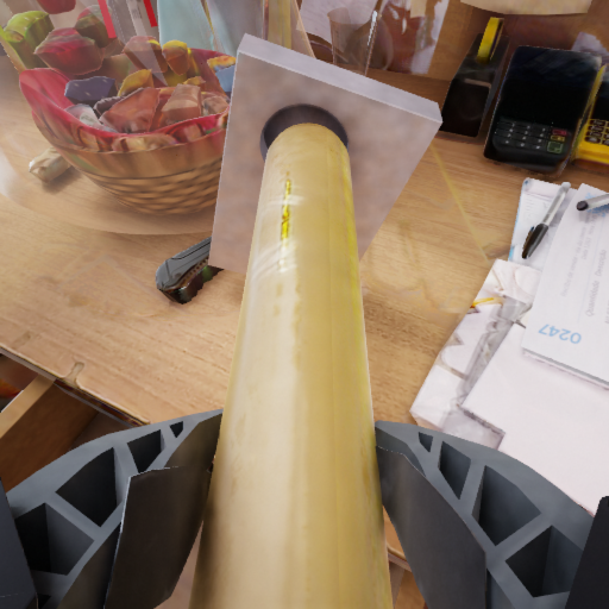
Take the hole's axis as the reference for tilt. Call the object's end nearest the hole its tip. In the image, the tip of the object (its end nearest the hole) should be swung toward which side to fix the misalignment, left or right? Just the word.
right
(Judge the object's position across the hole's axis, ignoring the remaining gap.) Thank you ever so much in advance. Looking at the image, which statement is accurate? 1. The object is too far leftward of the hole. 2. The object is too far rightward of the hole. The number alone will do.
2
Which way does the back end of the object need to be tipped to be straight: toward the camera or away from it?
The back end needs to be tipped away from the camera.
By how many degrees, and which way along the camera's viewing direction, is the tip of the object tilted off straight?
2° away from the camera
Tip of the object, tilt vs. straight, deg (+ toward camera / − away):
-2°
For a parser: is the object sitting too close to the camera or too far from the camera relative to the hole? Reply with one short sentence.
It is too far from the camera.
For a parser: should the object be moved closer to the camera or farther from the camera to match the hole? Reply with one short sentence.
It should be moved closer to the camera.
